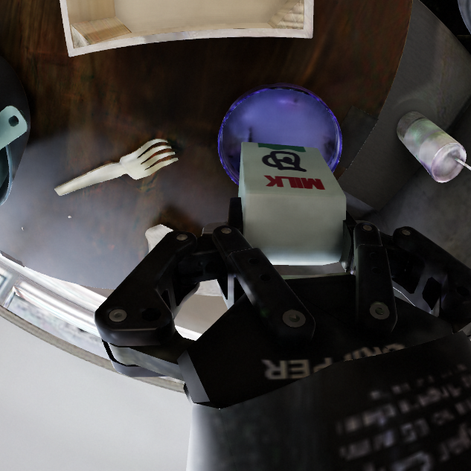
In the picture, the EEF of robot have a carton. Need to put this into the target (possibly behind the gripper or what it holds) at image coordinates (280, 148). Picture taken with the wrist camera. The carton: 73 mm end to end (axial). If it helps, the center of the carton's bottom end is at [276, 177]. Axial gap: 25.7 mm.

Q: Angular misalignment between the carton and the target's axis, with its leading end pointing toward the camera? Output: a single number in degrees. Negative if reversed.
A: -1.4
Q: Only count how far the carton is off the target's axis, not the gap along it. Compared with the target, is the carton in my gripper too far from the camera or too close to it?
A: It's too far from the camera.
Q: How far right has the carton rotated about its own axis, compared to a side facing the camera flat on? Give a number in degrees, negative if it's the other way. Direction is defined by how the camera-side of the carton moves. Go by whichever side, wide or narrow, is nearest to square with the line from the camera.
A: +18.8
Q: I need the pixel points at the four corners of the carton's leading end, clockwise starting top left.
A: [241, 141], [319, 147], [305, 208], [236, 204]
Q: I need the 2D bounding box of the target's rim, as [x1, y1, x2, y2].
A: [220, 89, 340, 197]
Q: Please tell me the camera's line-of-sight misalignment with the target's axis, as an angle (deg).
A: 28.4 deg
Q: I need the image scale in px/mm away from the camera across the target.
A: 1.2
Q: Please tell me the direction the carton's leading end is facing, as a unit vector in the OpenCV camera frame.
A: [0.03, -0.54, 0.84]
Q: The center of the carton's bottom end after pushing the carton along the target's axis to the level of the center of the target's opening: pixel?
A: [274, 158]
